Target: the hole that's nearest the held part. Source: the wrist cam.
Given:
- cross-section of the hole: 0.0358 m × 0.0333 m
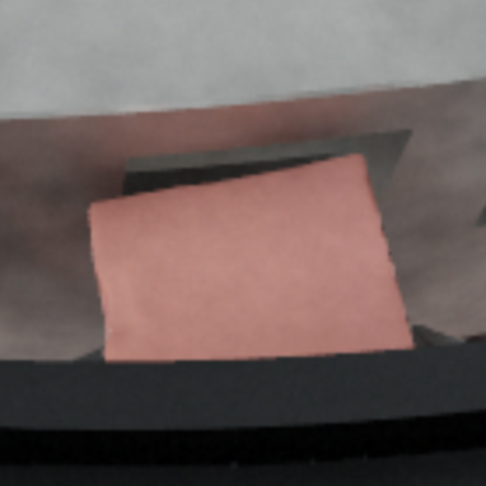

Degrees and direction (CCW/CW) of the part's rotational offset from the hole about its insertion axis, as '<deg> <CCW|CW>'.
13 CCW
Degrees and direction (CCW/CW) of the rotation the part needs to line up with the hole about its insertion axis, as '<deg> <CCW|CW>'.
13 CW
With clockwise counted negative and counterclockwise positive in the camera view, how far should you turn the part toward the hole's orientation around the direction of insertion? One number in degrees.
-13°
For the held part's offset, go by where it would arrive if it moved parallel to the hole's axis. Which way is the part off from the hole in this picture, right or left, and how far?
Left, 3.0 mm
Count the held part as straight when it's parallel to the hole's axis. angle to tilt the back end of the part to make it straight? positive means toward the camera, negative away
-3°
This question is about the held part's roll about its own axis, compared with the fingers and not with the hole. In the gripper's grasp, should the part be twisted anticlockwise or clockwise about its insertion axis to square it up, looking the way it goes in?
Clockwise
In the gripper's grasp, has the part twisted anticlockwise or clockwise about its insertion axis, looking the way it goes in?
Anticlockwise
